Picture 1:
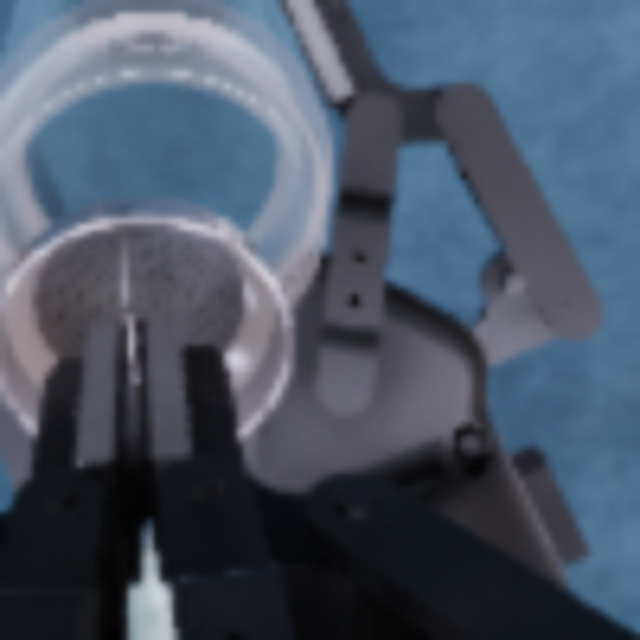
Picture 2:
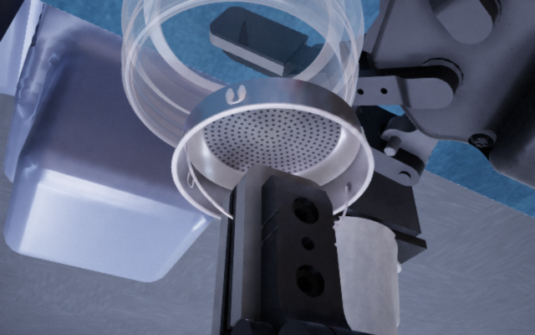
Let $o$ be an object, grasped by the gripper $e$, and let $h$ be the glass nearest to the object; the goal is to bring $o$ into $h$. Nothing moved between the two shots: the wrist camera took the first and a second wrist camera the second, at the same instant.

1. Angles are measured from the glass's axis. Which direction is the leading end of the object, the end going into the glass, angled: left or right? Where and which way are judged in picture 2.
left
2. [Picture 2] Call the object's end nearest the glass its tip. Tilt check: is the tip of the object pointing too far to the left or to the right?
left
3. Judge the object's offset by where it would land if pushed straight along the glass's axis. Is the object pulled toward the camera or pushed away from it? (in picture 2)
pushed
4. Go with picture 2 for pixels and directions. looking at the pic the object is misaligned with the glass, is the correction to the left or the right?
to the left
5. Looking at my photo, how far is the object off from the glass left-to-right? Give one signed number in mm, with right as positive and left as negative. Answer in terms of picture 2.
+9.1 mm
